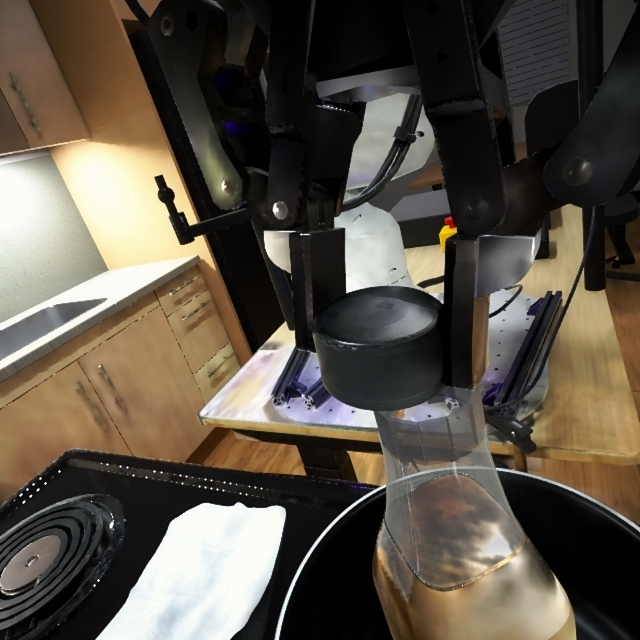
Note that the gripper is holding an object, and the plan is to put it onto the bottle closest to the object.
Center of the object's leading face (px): x=384, y=369
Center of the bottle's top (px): x=422, y=388
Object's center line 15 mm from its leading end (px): x=379, y=326
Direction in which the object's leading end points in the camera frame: [0.17, 0.88, 0.44]
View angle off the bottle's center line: 54.9°
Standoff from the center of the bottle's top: 14 mm
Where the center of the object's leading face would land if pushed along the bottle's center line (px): x=393, y=406
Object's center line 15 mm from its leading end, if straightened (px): x=373, y=326
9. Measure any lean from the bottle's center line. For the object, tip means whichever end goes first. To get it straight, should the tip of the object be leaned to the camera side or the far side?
Lean it 2.0° to the camera side.
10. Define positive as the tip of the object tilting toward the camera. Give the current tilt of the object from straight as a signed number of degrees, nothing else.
-2.0
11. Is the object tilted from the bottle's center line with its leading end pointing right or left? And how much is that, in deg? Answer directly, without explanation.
Left, 6.0°
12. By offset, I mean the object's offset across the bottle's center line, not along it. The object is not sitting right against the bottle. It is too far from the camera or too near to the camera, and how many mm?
Too near to the camera, by 6 mm.
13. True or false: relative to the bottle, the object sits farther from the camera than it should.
False
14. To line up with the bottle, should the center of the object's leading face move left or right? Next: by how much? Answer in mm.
Right, 10 mm
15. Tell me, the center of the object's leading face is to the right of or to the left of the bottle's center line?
Left
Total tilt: 6.3°
